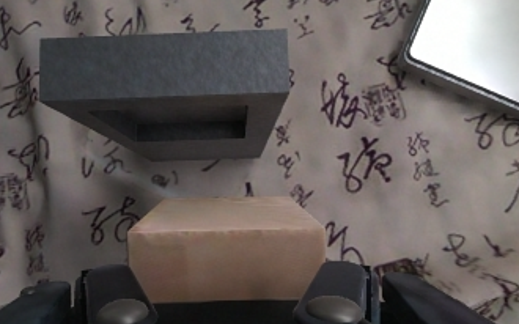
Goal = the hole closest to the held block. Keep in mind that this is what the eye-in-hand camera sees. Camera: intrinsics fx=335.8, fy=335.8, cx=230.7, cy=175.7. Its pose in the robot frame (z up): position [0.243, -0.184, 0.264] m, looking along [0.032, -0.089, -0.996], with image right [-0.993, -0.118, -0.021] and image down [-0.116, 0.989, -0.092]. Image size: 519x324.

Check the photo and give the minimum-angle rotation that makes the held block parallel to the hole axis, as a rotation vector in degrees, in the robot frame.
[11, 2, 1]

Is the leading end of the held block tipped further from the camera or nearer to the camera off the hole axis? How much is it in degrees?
Nearer, 11°

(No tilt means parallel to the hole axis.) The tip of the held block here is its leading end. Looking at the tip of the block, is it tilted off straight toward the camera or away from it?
Toward

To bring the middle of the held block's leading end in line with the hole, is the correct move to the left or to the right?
Left

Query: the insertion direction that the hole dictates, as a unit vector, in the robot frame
[0.15, -0.99, 0.00]

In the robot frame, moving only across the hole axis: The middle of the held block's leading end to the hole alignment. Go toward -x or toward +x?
+x

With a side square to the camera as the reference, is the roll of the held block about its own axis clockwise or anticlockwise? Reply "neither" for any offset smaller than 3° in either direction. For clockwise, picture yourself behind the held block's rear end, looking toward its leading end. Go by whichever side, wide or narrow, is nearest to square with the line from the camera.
neither

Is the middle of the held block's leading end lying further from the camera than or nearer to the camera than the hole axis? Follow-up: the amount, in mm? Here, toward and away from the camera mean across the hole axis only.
Can't tell exactly from this view: somewhere between 33.0 mm nearer and 21.0 mm nearer. I'd look again from closer, or from another side.
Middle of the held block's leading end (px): [226, 209]
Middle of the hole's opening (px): [180, 127]
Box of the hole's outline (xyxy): [85, 105, 248, 142]
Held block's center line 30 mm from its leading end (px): [227, 284]
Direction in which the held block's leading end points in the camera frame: [-0.02, -0.99, -0.10]
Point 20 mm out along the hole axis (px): [181, 169]
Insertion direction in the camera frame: [-0.03, -1.00, 0.09]
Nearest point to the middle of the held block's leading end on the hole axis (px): [181, 210]
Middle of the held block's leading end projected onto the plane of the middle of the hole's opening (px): [223, 111]
